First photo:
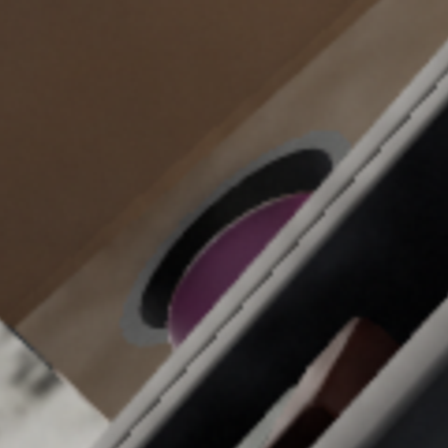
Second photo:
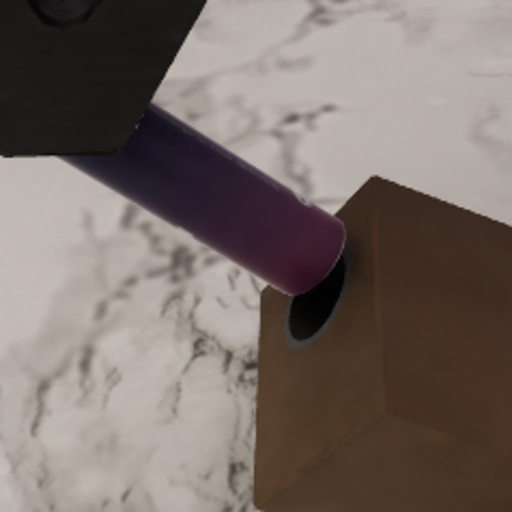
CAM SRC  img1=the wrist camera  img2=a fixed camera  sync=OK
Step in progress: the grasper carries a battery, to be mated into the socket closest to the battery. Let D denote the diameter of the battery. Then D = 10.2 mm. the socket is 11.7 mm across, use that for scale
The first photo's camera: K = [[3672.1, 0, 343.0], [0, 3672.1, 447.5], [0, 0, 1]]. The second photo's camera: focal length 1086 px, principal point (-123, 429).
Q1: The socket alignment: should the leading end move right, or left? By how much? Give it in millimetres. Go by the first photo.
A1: right, 0.4 mm
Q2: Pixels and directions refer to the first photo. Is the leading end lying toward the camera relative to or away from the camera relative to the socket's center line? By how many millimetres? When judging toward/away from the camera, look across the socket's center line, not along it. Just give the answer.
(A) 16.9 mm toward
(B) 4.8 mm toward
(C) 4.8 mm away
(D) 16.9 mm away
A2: B
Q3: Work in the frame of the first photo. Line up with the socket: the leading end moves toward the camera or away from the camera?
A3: away
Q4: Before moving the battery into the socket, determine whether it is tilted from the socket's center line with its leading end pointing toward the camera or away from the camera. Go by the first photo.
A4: away
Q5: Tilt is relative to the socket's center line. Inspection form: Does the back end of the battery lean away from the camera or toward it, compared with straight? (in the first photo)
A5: The back end leans 11° toward the camera.
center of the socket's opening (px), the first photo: (236, 239)
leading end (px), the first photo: (252, 267)
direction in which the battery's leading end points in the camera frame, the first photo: [-0.57, -0.68, 0.46]
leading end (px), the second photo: (316, 259)
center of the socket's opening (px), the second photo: (316, 295)
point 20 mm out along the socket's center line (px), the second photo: (165, 241)
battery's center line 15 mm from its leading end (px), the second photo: (215, 198)
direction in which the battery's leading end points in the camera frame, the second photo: [0.87, 0.43, 0.25]
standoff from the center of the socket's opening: 3.2 mm
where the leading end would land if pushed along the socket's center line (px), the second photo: (340, 268)
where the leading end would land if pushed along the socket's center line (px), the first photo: (207, 218)
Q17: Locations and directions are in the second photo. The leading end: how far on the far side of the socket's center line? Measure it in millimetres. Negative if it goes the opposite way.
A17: -2.9
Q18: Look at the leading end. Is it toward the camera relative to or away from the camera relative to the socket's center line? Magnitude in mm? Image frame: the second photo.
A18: toward, 2.9 mm
